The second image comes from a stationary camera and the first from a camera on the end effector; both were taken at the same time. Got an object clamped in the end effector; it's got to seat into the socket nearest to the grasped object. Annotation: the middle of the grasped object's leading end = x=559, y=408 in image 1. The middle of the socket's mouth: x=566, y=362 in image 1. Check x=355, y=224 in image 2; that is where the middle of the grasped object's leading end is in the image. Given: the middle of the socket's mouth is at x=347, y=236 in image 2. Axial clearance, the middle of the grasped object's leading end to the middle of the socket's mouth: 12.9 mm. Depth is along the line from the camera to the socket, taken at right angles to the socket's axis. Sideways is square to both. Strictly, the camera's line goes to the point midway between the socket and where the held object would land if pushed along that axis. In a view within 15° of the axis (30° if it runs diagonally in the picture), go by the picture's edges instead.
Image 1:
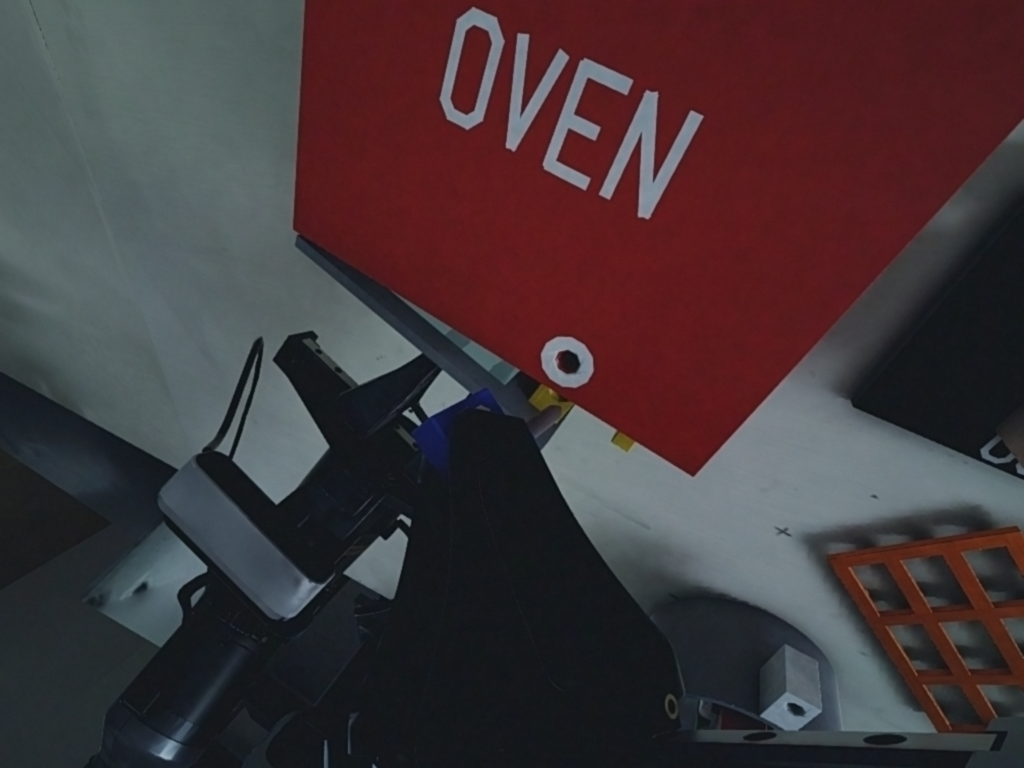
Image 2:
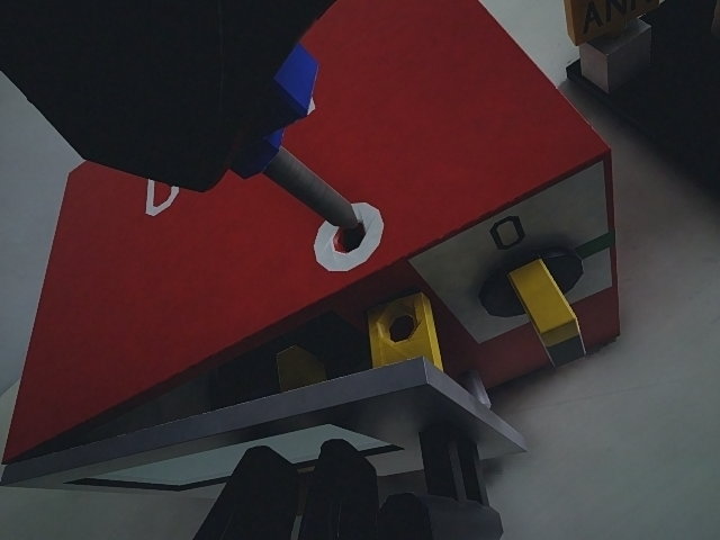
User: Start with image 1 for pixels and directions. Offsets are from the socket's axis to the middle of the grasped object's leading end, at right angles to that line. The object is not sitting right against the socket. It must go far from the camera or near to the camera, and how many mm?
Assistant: Near to the camera, by 8.6 mm.

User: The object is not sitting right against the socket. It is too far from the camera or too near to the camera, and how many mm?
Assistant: Too far from the camera, by 8.6 mm.

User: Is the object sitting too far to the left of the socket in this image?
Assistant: No

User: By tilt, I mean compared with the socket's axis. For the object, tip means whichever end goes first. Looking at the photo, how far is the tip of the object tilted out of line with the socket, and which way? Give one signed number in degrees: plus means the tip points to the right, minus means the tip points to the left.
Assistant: 9°

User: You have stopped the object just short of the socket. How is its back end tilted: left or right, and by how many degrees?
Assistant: Left, 9°
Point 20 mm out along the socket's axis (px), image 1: x=545, y=386
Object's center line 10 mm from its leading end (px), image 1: x=545, y=418
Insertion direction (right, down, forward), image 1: [0.44, -0.43, 0.79]
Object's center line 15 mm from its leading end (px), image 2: x=308, y=188
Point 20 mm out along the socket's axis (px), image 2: x=303, y=191
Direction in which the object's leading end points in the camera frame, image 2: [0.60, 0.41, 0.68]
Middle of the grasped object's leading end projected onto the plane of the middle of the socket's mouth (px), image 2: x=380, y=252
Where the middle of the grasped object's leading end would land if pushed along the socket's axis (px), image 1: x=571, y=392
